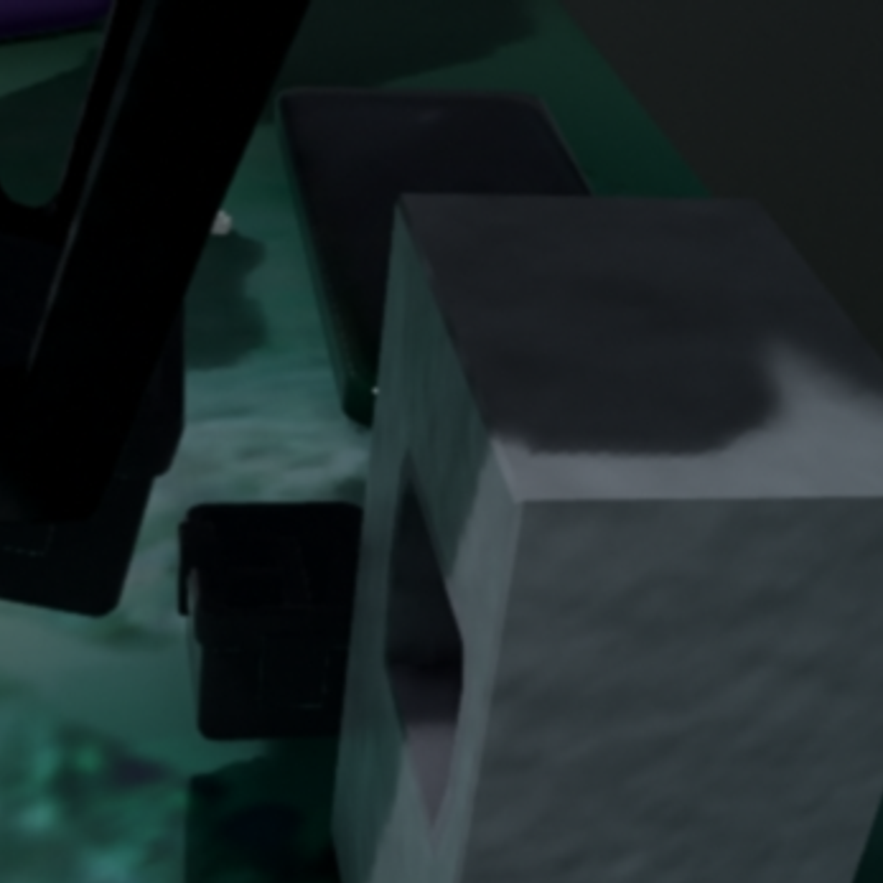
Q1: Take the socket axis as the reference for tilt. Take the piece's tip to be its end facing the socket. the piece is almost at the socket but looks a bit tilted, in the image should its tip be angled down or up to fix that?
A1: its tip should be angled up.

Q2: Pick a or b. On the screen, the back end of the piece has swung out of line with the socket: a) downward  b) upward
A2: b

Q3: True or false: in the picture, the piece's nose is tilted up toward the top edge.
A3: False

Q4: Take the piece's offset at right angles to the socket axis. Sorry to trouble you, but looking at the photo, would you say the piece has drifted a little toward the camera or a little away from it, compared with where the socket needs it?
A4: toward

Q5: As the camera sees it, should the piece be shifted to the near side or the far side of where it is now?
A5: the far side

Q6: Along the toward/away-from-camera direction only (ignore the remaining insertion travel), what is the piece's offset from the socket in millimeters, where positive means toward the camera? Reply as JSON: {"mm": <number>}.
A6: {"mm": 3.0}

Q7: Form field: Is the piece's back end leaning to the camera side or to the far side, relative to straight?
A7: The back end leans 4.2° to the camera side.

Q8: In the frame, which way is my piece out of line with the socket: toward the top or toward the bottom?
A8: top

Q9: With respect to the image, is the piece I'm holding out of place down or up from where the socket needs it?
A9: up
